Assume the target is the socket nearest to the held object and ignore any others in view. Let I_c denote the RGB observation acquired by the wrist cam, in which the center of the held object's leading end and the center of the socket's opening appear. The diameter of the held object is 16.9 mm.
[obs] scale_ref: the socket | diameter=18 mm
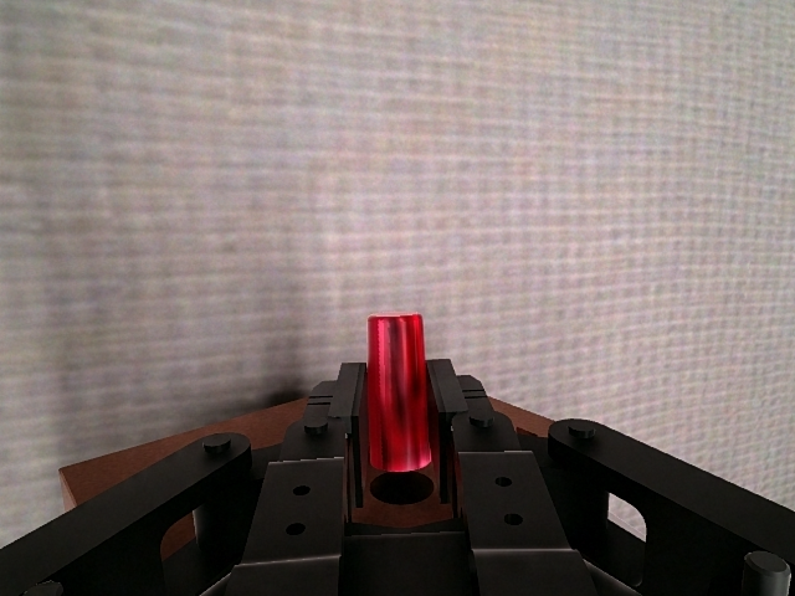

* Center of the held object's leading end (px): [400, 460]
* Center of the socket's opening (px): [401, 486]
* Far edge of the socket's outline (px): [401, 470]
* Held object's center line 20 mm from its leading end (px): [397, 390]
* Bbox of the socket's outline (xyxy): [369, 470, 434, 504]
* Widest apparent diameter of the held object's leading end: 60 px
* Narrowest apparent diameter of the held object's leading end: 22 px
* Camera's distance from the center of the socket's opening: 16.6 cm
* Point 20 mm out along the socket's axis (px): [400, 419]
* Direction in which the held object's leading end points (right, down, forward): [0.04, 1.00, 0.08]
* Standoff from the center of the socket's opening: 6.8 mm
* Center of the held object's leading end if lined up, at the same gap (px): [401, 464]
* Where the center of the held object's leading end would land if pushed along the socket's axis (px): [401, 482]

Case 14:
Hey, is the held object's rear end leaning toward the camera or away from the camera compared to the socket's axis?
Away

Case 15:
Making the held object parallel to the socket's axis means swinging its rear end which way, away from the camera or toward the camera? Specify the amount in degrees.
Toward, 7°

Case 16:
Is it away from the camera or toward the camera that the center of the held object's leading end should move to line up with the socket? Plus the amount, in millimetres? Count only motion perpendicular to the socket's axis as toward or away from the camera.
Toward, 2.2 mm

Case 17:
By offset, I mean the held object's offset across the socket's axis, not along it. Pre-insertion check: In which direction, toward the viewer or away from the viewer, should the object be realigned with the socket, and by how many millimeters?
Toward the viewer, 2.2 mm

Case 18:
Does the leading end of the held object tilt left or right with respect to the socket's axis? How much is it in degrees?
Right, 1°
